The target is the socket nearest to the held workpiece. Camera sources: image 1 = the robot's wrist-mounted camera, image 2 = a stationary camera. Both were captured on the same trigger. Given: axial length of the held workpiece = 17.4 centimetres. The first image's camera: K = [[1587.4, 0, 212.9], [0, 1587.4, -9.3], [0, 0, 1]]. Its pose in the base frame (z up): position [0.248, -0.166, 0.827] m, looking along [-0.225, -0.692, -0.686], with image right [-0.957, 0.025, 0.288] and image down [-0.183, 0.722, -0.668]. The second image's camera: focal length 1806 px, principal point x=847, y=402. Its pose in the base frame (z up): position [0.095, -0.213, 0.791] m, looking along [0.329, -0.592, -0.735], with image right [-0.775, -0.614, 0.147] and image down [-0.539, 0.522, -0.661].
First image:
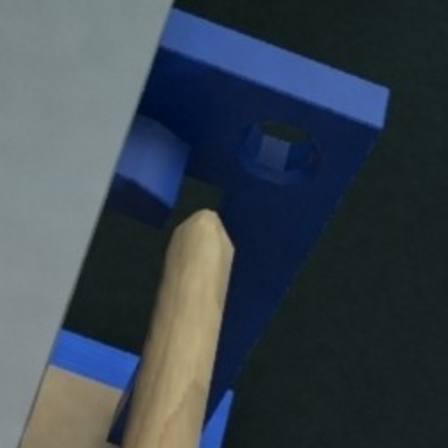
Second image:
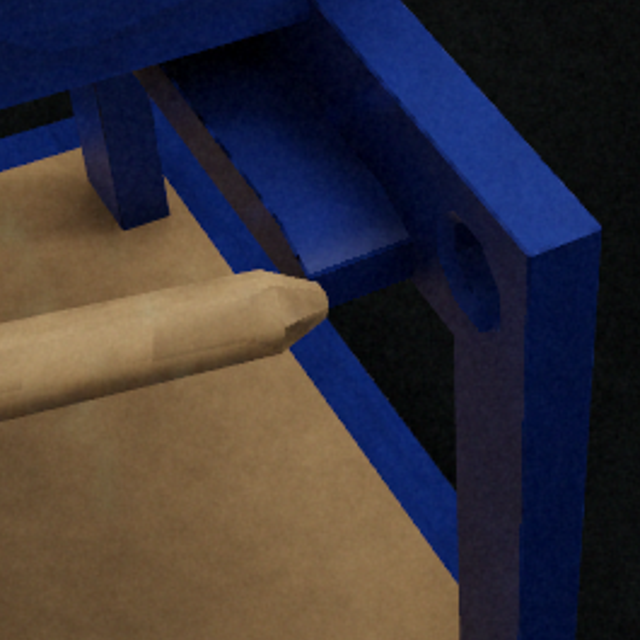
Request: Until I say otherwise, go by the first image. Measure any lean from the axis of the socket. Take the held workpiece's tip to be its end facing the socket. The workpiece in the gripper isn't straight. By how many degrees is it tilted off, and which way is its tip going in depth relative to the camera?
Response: 12°, tip away from the camera
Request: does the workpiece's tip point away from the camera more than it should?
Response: yes
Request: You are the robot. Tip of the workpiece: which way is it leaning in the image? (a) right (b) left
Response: b
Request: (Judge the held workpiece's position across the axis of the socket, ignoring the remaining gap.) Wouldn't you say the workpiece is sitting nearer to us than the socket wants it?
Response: No
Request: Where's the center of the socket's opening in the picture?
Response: x=279, y=152
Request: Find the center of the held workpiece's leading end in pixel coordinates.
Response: x=206, y=218
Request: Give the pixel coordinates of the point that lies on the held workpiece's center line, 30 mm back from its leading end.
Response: x=172, y=382
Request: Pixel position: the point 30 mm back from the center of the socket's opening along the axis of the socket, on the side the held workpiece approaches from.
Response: x=234, y=332
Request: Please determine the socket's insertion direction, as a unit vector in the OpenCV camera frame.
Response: [0.21, -0.66, 0.72]
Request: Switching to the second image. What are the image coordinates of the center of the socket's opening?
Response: x=468, y=272
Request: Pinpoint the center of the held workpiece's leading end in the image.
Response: x=321, y=300
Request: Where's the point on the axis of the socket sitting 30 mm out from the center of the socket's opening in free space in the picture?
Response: x=164, y=391
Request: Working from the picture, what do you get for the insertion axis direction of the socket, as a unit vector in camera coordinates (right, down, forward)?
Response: [0.79, -0.38, 0.49]
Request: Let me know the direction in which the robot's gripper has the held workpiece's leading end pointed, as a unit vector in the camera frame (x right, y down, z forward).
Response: [0.73, -0.24, 0.64]
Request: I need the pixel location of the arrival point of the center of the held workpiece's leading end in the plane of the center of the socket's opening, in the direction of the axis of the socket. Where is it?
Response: x=435, y=256
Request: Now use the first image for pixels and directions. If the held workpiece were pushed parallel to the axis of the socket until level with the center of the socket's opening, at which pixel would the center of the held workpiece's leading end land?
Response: x=225, y=151
